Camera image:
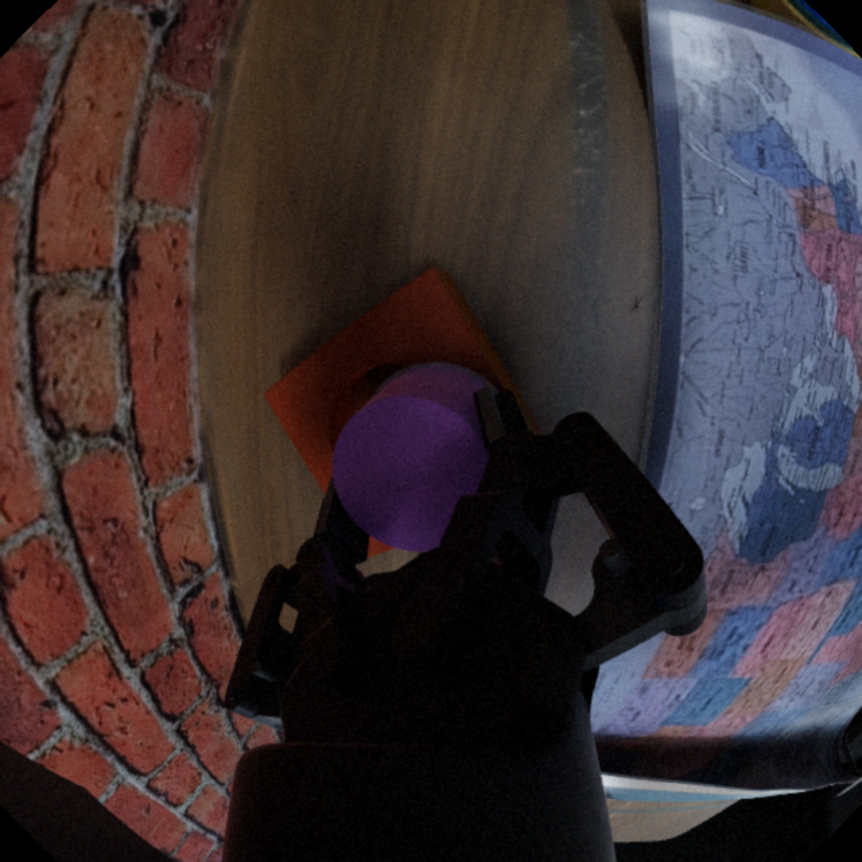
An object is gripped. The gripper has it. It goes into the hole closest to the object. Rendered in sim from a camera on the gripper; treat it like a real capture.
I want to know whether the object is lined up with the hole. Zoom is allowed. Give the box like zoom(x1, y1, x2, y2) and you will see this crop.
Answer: zoom(160, 150, 620, 610)
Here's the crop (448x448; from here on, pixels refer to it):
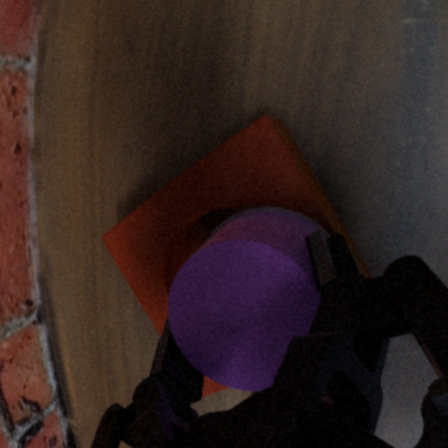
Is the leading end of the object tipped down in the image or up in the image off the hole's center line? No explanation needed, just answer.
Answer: Down
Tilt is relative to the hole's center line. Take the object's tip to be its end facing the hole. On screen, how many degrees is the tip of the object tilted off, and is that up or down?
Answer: 4.4°, down
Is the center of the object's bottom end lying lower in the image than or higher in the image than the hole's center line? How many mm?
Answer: Higher, 3.8 mm
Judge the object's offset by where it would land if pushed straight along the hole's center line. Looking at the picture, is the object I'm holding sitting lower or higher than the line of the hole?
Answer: higher
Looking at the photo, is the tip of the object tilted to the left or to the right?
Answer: To the left.
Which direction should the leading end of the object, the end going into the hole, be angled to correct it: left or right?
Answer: right
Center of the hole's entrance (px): [227, 282]
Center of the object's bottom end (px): [270, 283]
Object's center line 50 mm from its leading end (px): [243, 318]
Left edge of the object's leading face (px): [198, 277]
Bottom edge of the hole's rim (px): [230, 347]
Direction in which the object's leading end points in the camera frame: [0.21, -0.24, 0.95]
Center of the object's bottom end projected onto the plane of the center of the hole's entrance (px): [273, 280]
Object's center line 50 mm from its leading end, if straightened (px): [234, 326]
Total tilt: 6.1°
